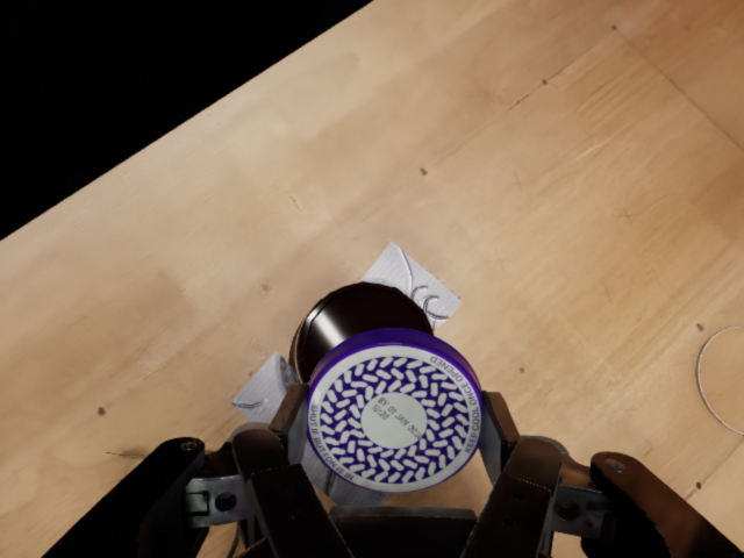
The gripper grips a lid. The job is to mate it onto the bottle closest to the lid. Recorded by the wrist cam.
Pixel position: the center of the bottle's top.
(368, 348)
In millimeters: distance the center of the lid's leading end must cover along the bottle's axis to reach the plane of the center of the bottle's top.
Unclear from nearly end-on: probably 7 to 29 mm. A look from the side would settle it.
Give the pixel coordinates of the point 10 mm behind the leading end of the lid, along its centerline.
(393, 423)
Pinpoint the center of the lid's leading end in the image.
(393, 407)
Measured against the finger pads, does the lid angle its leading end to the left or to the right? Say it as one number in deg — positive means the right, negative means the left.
0.5
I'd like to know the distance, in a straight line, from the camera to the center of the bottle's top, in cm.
20.5 cm
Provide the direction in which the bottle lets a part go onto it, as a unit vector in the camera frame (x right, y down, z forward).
[-0.05, 0.21, 0.98]
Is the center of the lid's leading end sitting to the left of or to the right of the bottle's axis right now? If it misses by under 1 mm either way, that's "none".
right
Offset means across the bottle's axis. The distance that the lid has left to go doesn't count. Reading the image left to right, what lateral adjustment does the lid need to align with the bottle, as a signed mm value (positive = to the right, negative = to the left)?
-9 mm
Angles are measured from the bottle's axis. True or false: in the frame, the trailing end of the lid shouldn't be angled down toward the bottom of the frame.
True
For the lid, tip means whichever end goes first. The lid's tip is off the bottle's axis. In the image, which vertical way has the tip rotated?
Up
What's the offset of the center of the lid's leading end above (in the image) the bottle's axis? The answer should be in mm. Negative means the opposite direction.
-24
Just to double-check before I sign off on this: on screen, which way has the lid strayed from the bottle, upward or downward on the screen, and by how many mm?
Downward, 24 mm
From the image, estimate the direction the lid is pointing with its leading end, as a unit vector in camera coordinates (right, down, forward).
[0.04, -0.33, 0.94]
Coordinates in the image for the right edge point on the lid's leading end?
(482, 411)
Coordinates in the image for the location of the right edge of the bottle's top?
(436, 348)
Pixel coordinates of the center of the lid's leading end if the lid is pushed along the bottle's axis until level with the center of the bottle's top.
(388, 404)
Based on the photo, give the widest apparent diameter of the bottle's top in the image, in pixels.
138 px
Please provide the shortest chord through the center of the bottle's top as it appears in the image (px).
134 px
